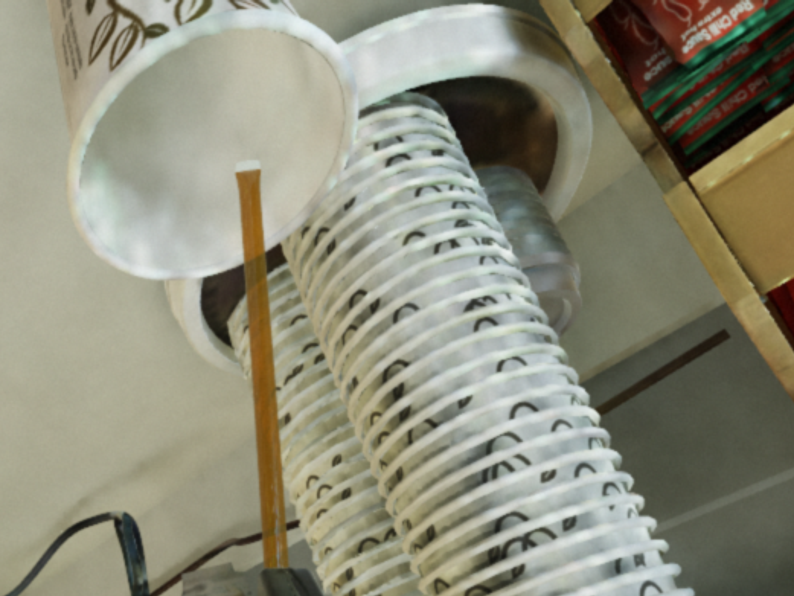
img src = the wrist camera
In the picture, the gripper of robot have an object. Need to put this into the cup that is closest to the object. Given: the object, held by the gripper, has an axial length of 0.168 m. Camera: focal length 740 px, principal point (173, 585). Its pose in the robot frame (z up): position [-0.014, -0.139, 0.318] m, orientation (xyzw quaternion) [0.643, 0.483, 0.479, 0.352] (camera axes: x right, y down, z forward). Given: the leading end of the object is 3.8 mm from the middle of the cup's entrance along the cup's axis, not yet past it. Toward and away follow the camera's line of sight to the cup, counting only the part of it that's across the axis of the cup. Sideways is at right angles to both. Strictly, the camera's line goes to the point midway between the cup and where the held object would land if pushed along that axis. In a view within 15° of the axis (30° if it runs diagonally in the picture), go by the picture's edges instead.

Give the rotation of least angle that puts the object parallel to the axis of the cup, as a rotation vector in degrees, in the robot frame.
[-15, 0, 0]

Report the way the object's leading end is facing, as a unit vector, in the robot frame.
[-0.01, 0.25, -0.97]

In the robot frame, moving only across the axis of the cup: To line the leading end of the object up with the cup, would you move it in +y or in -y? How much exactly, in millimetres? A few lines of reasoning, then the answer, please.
Move right ≈ -9.9 mm, along [-0.29, 0.96, 0.00]
Move away from the camera ≈ 2.4 mm, along [0.96, 0.29, 0.00]
y: -9.9 × 0.96 + 2.4 × 0.29 = -8.8 mm
Final answer: 8.8 mm -y

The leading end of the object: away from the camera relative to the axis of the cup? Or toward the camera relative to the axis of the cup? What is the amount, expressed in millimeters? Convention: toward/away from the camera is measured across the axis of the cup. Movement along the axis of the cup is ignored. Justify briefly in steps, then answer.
Leading end at (247, 160), cup at (215, 173)
Gap along the axis ≈ 3.8 mm
Pushed straight in, it lands at (243, 150)
Its miss has a component of 6.2 px toward the camera
Scale that way ≈ 2.58 px/mm
Offset = 6.2 / 2.58 = 2.4 mm
Final answer: 2.4 mm toward

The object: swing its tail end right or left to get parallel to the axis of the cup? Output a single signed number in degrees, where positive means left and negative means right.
-14

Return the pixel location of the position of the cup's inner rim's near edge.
(164, 56)

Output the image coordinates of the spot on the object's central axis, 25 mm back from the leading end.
(252, 231)

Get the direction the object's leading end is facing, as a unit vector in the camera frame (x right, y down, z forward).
[-0.03, -0.96, 0.28]

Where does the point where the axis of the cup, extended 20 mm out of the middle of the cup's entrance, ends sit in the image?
(235, 225)
